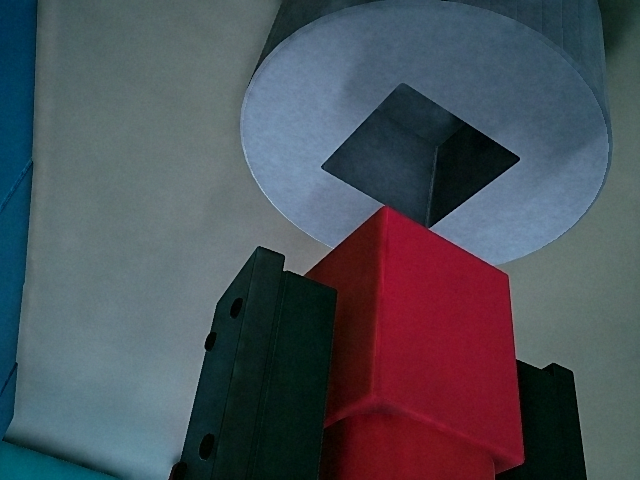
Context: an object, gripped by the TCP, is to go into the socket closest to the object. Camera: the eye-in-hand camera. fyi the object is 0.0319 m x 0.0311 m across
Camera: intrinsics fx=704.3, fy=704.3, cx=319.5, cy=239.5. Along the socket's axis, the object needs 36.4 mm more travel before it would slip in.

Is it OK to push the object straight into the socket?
No. Swing the object's back end 5.0° left and 2.9° farther from the camera, pivoting on its leading end. Twist it 2.2° counterclockwise, as seen from its back end. Move the object 2 mm farther from the camera. Then slide it straight in.

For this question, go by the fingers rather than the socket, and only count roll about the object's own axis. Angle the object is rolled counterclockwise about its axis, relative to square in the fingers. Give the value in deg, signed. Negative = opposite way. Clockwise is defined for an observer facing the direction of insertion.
-6.9

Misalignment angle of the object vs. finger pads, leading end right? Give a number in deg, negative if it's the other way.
0.2
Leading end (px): (397, 280)
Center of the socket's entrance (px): (416, 163)
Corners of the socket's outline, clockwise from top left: (402, 81), (522, 158), (427, 229), (319, 167)
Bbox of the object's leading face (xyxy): [291, 203, 510, 341]
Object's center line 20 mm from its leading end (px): (393, 365)
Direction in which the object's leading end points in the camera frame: [0.11, -0.75, 0.66]
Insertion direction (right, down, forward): [0.19, -0.77, 0.61]
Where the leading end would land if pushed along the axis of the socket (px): (416, 155)
